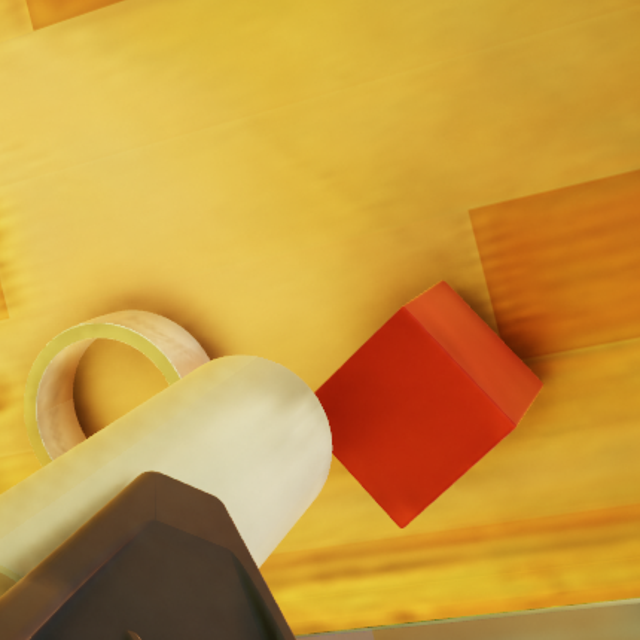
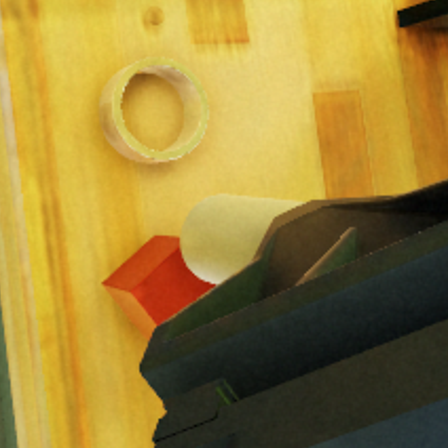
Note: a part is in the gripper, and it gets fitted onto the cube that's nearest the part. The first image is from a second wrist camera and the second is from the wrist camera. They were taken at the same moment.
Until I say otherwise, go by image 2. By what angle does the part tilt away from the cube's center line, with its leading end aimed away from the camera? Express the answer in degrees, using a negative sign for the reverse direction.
0
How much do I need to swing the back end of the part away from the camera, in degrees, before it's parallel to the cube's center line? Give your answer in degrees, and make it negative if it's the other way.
0
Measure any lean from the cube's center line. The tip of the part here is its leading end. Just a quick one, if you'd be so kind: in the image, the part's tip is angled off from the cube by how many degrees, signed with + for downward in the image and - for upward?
-4°
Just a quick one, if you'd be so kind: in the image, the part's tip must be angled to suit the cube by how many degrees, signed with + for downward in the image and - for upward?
+4°
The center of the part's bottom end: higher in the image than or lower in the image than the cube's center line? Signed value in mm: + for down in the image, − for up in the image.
-20
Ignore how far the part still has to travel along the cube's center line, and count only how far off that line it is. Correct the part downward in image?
Yes
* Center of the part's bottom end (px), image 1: x=248, y=439
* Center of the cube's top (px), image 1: x=401, y=419
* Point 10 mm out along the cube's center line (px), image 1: x=385, y=434
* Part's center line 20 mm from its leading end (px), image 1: x=206, y=477
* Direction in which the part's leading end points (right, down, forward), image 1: [0.29, -0.11, 0.95]
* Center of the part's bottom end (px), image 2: x=219, y=237
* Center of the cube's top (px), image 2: x=185, y=294
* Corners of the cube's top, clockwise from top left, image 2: x=130, y=292, x=190, y=236, x=235, y=296, x=179, y=354
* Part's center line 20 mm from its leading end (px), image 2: x=250, y=244
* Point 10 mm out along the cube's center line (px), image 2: x=198, y=297
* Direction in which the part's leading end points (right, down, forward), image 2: [-0.53, 0.04, 0.85]
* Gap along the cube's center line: 21 mm
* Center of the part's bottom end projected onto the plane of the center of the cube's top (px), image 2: x=191, y=236
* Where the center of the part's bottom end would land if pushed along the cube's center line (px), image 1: x=292, y=409
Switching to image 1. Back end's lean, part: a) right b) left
a
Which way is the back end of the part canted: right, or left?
It's canted right.
